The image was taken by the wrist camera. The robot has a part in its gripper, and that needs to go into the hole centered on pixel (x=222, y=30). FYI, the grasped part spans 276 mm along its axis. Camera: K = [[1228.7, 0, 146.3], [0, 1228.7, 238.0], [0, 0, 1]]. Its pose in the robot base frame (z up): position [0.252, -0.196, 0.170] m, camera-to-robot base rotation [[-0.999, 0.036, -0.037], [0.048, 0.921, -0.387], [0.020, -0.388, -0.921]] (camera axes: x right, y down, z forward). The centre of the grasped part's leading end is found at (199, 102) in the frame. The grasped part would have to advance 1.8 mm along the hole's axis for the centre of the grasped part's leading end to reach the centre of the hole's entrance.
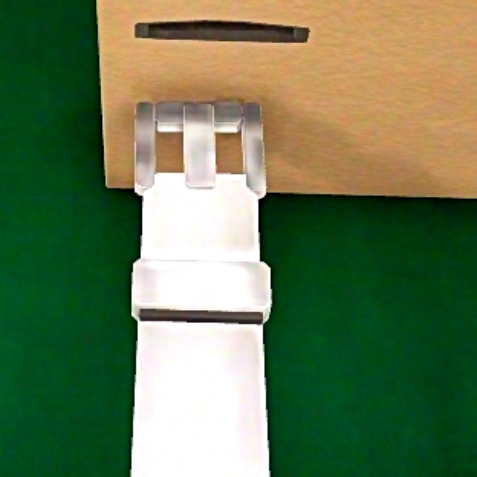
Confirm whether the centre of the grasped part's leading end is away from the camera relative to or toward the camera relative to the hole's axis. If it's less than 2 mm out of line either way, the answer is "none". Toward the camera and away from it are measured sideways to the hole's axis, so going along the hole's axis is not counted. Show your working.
Leading end at (199, 102), hole at (222, 30)
Gap along the axis ≈ 1.8 mm
Pushed straight in, it lands at (199, 92)
Its miss has a component of 61.5 px away from the camera
Scale that way ≈ 3.31 px/mm
Offset = 61.5 / 3.31 = 18.6 mm
=> away
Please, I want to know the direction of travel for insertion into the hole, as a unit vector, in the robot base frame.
[-0.08, -1.00, 0.00]
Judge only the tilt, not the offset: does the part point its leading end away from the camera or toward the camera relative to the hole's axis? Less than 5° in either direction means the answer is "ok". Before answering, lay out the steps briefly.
If it were straight, the part would be seen about 61° from end-on
It's seen about 50° from end-on
Its rear end leans 61 - 50 = 11° toward the camera, so its leading end points away from the camera
=> away
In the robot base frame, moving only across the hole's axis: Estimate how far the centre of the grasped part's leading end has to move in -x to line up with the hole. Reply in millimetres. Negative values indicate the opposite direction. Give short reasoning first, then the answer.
Move right ≈ 3.5 mm, along [-1.00, 0.08, 0.06]
Move away from the camera ≈ -18.6 mm, along [-0.06, 0.00, -1.00]
x: 3.5 × -1.0 + -18.6 × -0.06 = -2.4 mm
=> 2.4
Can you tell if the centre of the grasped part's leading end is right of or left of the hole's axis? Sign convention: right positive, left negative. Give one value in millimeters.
-3.5
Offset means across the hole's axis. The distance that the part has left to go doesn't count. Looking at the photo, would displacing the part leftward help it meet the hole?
No
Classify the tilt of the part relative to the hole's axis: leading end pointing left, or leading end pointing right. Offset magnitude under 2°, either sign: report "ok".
ok
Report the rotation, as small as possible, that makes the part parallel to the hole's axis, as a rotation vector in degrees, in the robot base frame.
[-10, 1, 1]
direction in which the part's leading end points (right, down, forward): [0.04, -0.84, 0.55]
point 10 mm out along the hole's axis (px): (221, 89)
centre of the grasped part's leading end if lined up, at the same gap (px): (221, 41)
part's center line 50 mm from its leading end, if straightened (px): (195, 398)
